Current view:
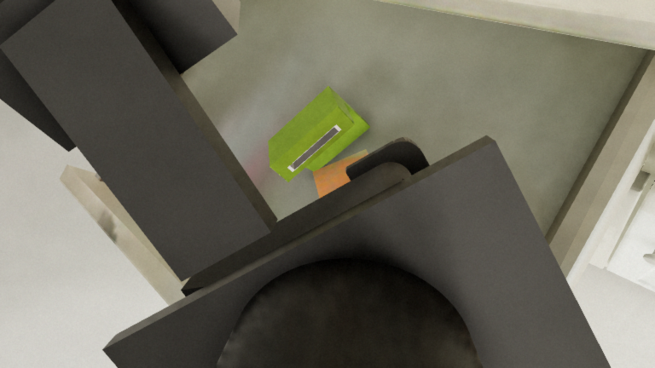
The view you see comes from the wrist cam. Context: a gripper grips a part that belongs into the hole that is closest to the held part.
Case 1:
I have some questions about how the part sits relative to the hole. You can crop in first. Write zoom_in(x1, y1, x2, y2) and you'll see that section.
zoom_in(280, 80, 420, 220)
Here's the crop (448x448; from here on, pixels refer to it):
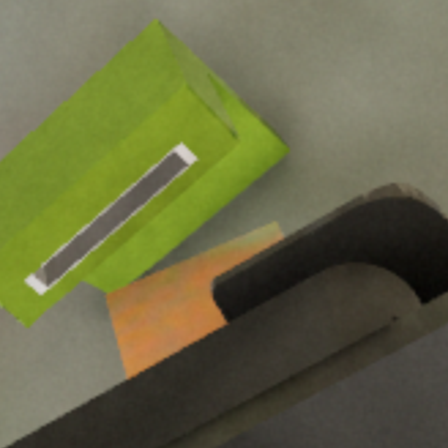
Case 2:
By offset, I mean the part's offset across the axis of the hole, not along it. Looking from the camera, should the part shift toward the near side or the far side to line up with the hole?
Near side
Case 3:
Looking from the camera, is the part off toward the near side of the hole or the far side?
Far side
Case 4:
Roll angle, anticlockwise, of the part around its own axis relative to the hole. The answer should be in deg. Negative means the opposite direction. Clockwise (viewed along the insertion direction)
-17
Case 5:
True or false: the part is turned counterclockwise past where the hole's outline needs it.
False
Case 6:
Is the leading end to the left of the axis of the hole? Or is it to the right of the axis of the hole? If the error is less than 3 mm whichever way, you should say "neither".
right
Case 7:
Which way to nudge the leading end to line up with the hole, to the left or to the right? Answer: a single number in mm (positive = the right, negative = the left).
-11
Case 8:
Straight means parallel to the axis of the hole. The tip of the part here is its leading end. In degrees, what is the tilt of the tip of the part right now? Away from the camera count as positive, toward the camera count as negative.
-10°
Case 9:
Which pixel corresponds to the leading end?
x=192, y=263
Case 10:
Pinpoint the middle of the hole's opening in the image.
x=109, y=220
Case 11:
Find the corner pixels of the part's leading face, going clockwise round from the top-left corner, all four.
x=105, y=294, x=275, y=219, x=281, y=231, x=111, y=306
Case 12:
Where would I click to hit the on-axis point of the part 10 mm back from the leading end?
x=205, y=300
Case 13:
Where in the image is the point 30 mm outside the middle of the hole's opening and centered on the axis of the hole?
x=134, y=311
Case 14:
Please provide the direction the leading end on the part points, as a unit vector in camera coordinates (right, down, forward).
[-0.19, -0.66, 0.73]
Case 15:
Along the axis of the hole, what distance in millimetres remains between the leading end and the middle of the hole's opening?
3 mm
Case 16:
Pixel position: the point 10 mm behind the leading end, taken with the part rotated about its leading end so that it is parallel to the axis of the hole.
x=203, y=292
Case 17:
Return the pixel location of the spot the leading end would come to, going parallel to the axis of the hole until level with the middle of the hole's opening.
x=189, y=254
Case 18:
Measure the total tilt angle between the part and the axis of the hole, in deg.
10
